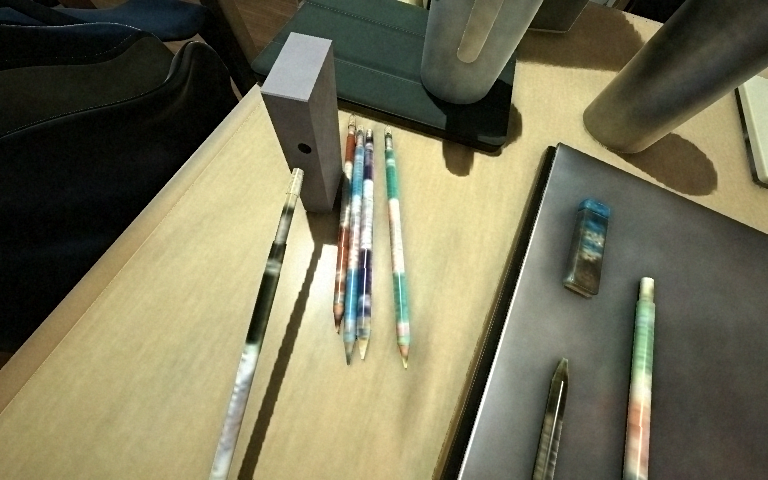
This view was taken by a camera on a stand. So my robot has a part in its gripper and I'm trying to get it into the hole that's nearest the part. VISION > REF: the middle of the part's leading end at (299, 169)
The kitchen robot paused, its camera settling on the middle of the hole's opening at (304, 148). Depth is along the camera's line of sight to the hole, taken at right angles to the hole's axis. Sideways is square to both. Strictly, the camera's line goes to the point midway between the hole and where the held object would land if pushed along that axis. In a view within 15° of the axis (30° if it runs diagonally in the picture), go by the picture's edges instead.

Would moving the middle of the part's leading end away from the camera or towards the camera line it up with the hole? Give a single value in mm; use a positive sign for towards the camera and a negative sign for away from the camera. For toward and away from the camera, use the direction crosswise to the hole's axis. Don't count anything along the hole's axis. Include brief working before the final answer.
Leading end at (299, 169), hole at (304, 148)
Gap along the axis ≈ 7.3 mm
Pushed straight in, it lands at (302, 159)
Its miss has a component of 10.7 px away from the camera
Scale that way ≈ 1.13 px/mm
Offset = 10.7 / 1.13 = 9.5 mm
=> +9.5
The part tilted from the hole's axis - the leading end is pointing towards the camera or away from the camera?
towards
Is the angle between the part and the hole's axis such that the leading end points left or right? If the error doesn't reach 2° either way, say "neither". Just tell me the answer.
left
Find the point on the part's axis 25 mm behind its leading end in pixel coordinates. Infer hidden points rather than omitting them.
(287, 212)
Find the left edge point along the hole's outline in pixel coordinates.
(297, 145)
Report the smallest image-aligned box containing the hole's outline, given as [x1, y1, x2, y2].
[297, 143, 311, 153]
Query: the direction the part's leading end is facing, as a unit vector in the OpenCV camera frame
[0.17, -0.97, 0.19]
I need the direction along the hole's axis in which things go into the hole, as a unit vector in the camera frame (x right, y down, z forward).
[0.15, -0.90, 0.41]
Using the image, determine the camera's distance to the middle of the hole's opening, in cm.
14.7 cm
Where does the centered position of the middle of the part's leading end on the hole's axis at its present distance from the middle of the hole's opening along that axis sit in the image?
(300, 159)
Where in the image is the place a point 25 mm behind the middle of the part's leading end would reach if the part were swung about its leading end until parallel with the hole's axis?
(285, 208)
